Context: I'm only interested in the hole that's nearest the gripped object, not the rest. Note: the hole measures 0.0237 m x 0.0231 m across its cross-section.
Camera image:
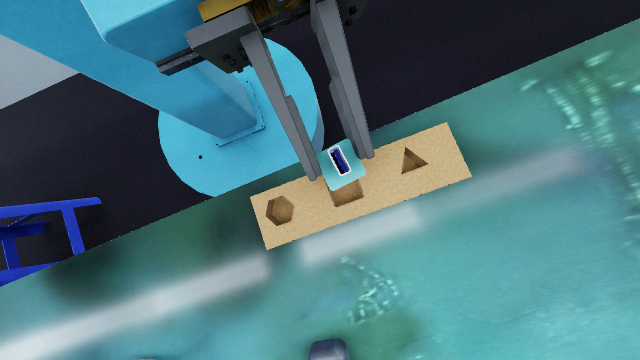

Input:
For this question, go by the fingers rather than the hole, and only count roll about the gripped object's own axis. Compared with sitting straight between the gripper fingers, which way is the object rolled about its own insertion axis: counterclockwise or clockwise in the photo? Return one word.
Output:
counterclockwise
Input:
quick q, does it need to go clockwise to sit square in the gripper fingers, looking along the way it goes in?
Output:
yes
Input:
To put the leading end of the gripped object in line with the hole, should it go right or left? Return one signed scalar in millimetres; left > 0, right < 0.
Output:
-2.1
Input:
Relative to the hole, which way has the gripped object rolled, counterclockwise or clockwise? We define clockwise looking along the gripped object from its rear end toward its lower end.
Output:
counterclockwise
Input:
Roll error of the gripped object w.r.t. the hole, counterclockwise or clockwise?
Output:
counterclockwise
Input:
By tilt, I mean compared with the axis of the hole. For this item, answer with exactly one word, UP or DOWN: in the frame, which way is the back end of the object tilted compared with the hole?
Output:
DOWN
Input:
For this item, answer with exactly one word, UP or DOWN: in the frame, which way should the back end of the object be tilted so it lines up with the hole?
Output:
UP
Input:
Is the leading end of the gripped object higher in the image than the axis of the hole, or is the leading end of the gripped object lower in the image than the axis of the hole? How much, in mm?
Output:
higher, 10.2 mm
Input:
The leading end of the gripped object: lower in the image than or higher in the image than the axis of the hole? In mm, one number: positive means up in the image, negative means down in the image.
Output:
10.2
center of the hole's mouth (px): [343, 186]
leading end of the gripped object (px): [339, 165]
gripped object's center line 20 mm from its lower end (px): [339, 161]
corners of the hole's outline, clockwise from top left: [323, 177], [353, 165], [365, 196], [334, 208]
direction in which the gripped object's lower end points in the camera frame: [0.09, 0.02, 1.00]
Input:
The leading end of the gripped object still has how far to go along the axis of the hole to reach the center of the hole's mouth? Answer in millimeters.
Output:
Unclear when looking along the axis: probably 27 to 42 mm. A look from the side would settle it.
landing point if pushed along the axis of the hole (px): [340, 172]
